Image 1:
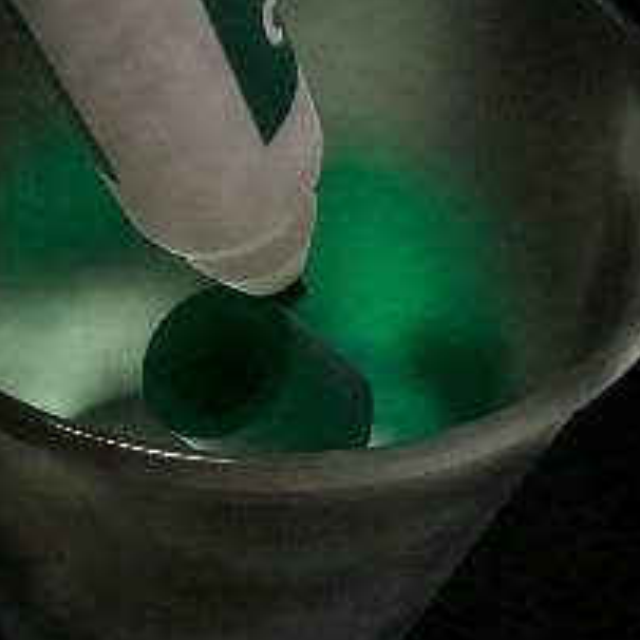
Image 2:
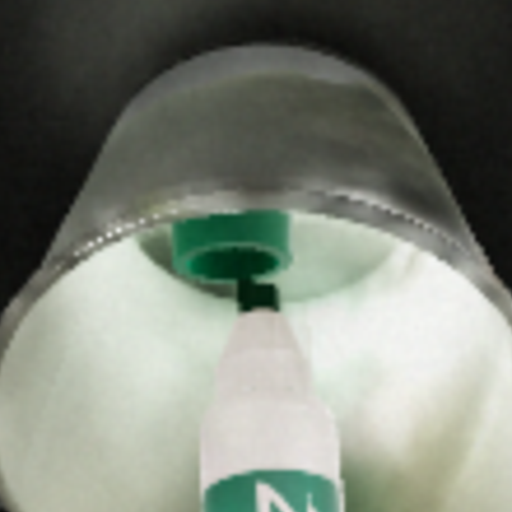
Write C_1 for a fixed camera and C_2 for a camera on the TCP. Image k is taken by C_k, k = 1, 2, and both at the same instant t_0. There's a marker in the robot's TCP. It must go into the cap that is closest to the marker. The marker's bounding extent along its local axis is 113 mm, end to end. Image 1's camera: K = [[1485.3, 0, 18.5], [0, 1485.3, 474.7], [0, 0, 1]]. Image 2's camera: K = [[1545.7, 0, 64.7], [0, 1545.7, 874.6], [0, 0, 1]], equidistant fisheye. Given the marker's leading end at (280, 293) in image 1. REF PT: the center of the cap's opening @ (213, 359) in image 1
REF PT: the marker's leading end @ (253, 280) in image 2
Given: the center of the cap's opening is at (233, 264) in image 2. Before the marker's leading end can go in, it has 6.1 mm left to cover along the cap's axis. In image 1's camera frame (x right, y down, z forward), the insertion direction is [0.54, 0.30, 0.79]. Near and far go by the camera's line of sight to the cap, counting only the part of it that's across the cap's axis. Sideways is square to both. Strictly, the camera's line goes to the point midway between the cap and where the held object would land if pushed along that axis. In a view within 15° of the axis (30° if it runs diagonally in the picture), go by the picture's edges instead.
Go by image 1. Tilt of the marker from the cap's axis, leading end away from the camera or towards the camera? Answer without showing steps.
away

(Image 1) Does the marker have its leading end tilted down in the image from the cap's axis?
yes

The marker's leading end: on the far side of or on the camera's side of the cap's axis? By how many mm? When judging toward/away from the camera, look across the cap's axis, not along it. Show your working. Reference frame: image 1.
Image 1: leading end at (280, 293), cap at (213, 359)
Image 2: leading end at (253, 280), cap at (233, 264)
Let g be the gap along the axis, d the offset away from image 1's camera, and s the offset downward in image 1
s ≈ -8.8 mm
In image 1 it looks -0.8 mm out along the axis: 0.56 g + 0.83 d + 0.04 s = -0.8
In image 2 it looks 2.2 mm out along the axis: 0.93 g + 0.08 d + 0.35 s = 2.2
Solving: g = 6.1 mm, d = -4.6 mm
Answer: camera's side, 4.6 mm

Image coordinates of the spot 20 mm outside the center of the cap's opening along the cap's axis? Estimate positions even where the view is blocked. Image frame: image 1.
(114, 278)

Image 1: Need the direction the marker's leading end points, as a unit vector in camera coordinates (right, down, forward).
[0.39, 0.39, 0.84]

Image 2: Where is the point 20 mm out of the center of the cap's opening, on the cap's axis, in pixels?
(240, 403)

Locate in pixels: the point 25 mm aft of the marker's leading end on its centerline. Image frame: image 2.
(264, 454)

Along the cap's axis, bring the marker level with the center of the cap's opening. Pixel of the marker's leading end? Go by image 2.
(250, 236)

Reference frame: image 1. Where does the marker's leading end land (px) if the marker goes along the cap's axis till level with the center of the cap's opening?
(305, 318)

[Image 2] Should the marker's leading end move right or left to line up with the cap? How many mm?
left, 2.5 mm

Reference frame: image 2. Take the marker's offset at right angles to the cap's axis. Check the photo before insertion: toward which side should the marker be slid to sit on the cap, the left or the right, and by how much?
The left, 2.5 mm
